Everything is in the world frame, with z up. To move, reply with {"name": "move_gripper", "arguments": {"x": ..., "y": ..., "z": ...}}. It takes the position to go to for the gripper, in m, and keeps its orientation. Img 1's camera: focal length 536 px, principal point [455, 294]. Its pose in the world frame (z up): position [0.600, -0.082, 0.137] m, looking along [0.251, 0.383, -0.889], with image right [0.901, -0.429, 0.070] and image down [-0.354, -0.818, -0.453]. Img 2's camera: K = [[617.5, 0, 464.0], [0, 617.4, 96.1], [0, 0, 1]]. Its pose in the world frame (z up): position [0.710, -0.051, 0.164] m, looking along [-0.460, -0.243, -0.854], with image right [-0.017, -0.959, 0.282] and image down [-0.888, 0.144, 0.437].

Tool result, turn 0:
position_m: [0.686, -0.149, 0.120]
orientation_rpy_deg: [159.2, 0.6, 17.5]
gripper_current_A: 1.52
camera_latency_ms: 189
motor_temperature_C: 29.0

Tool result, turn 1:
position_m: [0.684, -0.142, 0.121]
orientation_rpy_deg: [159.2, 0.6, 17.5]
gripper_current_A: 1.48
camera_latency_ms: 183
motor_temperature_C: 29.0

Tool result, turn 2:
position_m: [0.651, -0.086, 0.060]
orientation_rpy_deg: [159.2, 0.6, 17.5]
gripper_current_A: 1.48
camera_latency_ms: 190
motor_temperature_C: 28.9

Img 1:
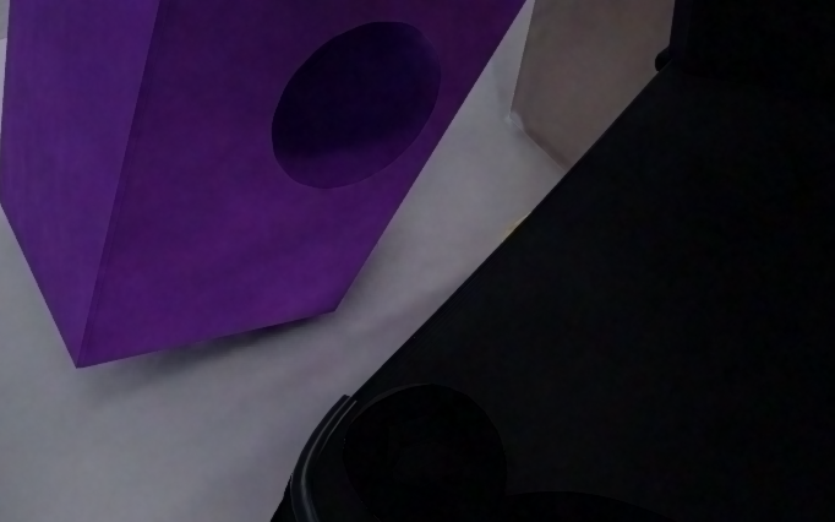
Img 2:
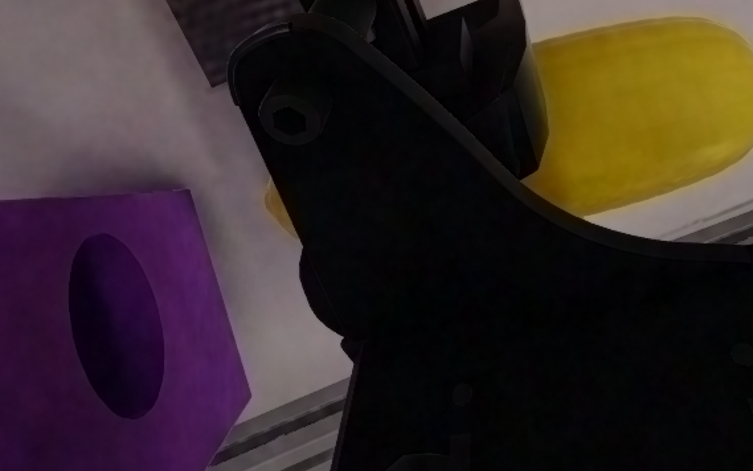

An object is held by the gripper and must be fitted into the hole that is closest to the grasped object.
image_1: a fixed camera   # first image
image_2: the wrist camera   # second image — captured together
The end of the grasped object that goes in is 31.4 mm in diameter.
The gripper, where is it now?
[0.651, -0.086, 0.060]
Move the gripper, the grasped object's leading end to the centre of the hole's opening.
{"name": "move_gripper", "arguments": {"x": 0.635, "y": -0.057, "z": 0.067}}
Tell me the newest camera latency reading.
190 ms
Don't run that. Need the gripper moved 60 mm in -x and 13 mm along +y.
{"name": "move_gripper", "arguments": {"x": 0.591, "y": -0.073, "z": 0.060}}
